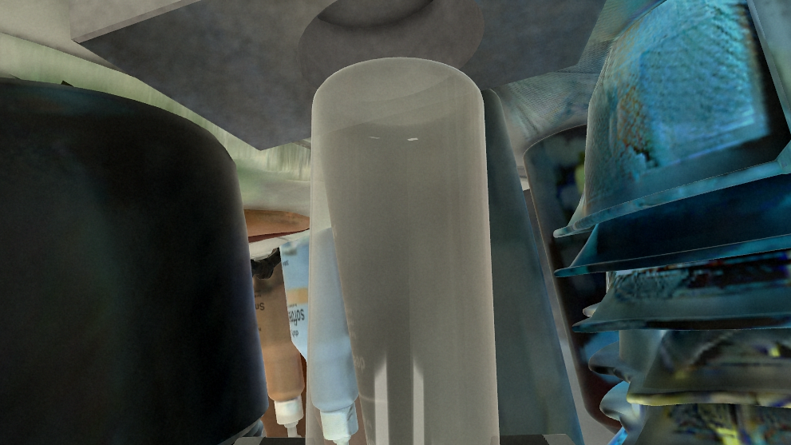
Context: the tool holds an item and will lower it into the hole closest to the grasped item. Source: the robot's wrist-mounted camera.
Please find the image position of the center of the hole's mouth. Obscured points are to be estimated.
(391, 53)

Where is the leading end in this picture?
(397, 97)

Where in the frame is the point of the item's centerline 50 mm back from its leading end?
(401, 326)

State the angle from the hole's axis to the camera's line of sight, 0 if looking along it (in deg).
57 degrees

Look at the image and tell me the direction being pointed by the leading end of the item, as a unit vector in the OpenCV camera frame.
[-0.02, -0.99, 0.15]

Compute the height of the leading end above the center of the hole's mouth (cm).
0.71 cm

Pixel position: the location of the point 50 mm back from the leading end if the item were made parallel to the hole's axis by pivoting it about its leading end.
(443, 322)

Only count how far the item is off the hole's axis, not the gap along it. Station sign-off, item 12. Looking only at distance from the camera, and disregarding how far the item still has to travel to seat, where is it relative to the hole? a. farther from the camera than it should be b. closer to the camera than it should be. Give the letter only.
a

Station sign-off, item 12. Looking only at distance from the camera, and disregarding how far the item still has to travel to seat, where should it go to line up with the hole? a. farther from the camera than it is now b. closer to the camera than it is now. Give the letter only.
b

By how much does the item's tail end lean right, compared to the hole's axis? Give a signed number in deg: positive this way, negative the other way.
-10

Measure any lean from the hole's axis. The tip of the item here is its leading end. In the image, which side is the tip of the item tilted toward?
Right
